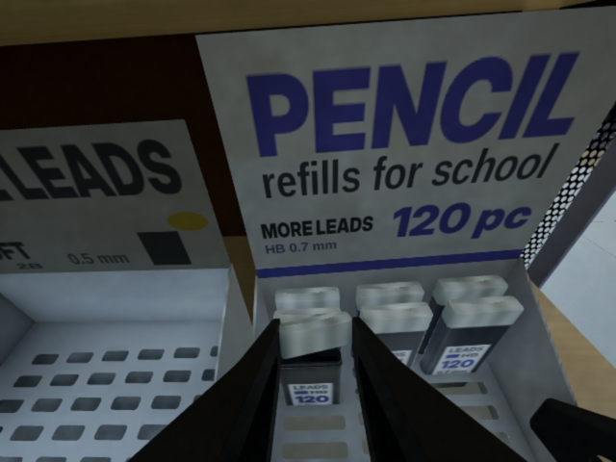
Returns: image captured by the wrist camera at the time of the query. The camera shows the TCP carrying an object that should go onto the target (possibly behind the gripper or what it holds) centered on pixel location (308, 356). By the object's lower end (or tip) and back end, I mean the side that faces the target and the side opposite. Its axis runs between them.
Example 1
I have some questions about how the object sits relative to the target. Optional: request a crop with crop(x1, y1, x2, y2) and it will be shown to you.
crop(240, 260, 400, 420)
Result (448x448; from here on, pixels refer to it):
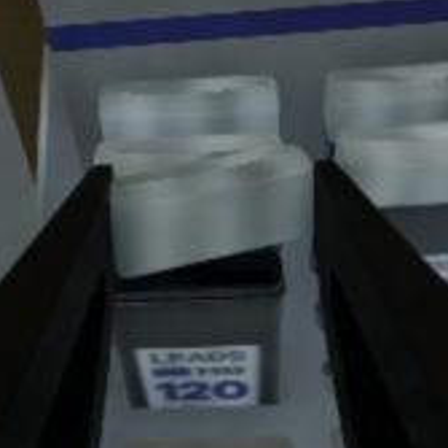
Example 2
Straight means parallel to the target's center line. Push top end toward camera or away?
toward
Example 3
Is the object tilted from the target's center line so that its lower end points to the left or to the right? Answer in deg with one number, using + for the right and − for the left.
-2
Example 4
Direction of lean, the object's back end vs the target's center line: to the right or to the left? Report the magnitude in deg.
2 degrees right
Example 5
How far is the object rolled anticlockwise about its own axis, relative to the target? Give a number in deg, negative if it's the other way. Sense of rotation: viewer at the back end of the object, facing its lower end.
16
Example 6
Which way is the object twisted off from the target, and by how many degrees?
Counterclockwise, 16°
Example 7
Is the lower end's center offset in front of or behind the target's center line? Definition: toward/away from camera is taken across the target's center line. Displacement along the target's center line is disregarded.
In front
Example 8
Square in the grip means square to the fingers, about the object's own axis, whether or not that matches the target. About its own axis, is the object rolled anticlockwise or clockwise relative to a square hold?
Anticlockwise
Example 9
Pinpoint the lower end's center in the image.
[214, 240]
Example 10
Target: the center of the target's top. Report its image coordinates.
[190, 270]
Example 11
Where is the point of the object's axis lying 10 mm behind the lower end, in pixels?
[212, 183]
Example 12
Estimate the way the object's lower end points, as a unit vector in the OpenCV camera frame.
[0.04, 0.97, 0.22]
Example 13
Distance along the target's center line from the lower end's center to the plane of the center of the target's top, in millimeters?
12 mm
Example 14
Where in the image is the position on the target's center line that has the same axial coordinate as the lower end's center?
[187, 232]
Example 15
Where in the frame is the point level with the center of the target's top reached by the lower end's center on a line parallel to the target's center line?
[216, 278]
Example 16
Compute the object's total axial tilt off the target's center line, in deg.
23
